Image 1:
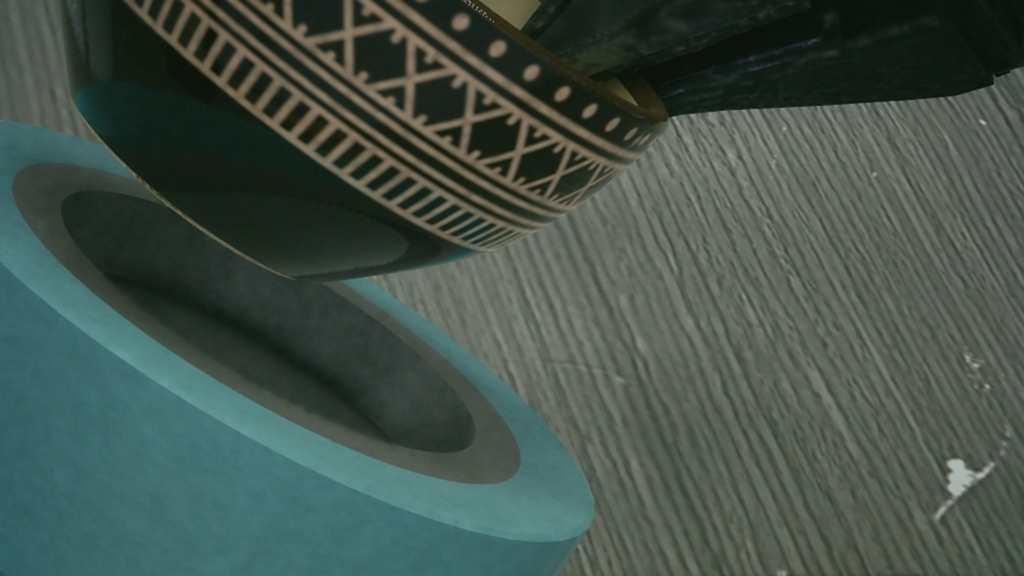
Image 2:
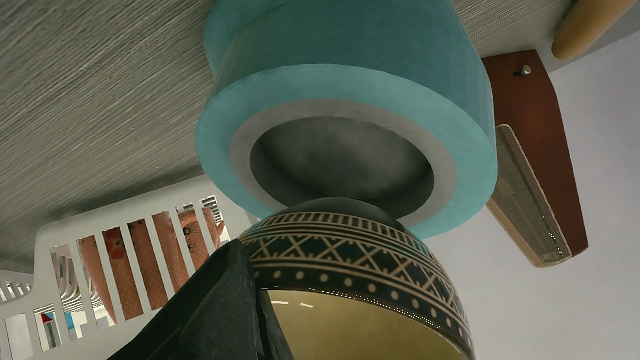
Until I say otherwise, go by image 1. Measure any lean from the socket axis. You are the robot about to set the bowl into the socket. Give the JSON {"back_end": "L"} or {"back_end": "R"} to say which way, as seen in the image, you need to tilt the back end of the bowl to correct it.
{"back_end": "L"}

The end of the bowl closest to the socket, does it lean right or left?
It leans left.

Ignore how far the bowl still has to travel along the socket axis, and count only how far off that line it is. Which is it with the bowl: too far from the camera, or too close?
Too close to the camera, 4.9 mm.

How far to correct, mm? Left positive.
-22.9 mm

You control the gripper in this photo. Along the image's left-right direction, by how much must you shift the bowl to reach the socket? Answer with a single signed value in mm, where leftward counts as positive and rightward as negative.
-22.9 mm

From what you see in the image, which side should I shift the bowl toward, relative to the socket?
The right
